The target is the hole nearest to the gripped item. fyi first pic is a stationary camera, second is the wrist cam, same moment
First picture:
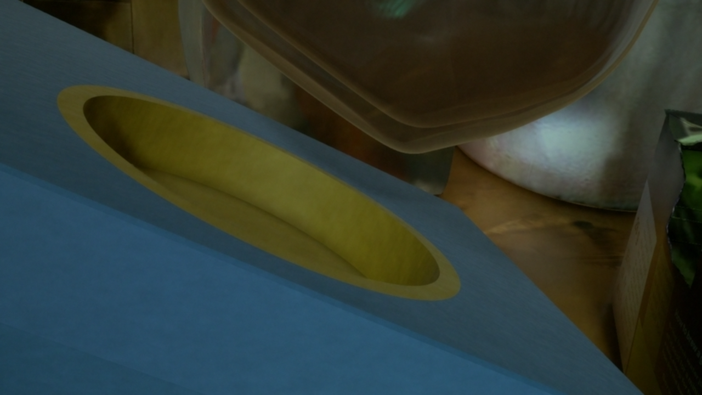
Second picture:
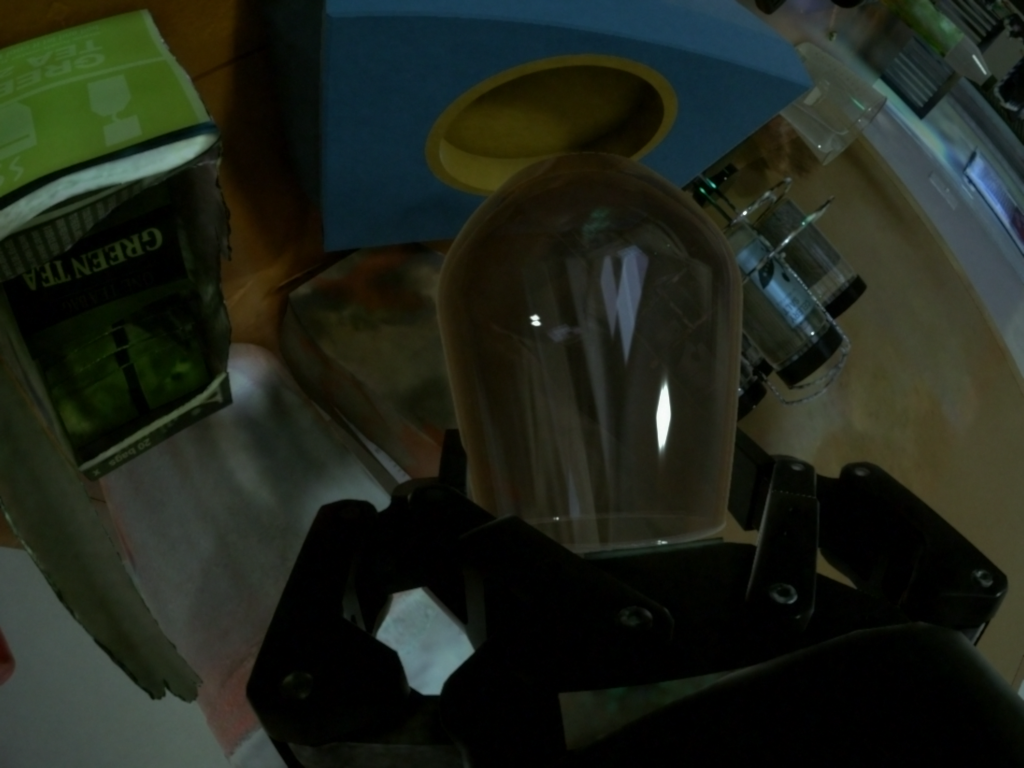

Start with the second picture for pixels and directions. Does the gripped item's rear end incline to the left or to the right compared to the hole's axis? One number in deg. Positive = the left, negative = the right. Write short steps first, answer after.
Leading end at (579, 192)
50 mm back along its center line: (592, 337)
If it were straight, that would be at (616, 336)
The difference has a component of 23.5 px to the left
At about 3.26 px/mm, that's 23.5 / 3.26 = 7.2 mm
Its rear end leans asin(7.2 / 50) = 8° that way, so its leading end points to the right
So: 8
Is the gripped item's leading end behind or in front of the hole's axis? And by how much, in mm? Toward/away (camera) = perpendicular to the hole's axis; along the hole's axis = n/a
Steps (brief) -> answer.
The second picture: leading end at (579, 192), hole at (554, 138)
The first picture: leading end at (304, 80), hole at (270, 183)
Let g be the gap along the axis, d the offset away from the second picture's camera, and s the offset to the right in the second picture
s ≈ 3.2 mm
In the second picture it looks 19.5 mm out along the axis: 0.86 g + 0.51 d - 0.01 s = 19.5
In the first picture it looks -3.0 mm across the axis (right is positive): -0.67 d - 0.74 s = -3.0
Solving: g = 22.2 mm, d = 0.9 mm
So: Behind, 0.9 mm
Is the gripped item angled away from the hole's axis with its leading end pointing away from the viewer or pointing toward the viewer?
Away
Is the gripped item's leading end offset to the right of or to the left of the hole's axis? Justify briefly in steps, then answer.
Leading end at (579, 192), hole at (554, 138)
Gap along the axis ≈ 22.2 mm
Pushed straight in, it lands at (563, 137)
Its miss has a component of 9.2 px to the right
Scale that way ≈ 2.89 px/mm
Offset = 9.2 / 2.89 = 3.2 mm
So: Right
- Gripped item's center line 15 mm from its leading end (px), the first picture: (349, 19)
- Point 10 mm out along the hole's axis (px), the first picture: (291, 140)
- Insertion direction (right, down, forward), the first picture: [-0.45, 0.87, 0.19]
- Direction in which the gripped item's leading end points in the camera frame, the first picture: [-0.60, 0.79, 0.14]
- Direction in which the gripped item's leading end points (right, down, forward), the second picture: [-0.04, -0.99, 0.15]
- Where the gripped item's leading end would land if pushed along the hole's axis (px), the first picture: (256, 178)
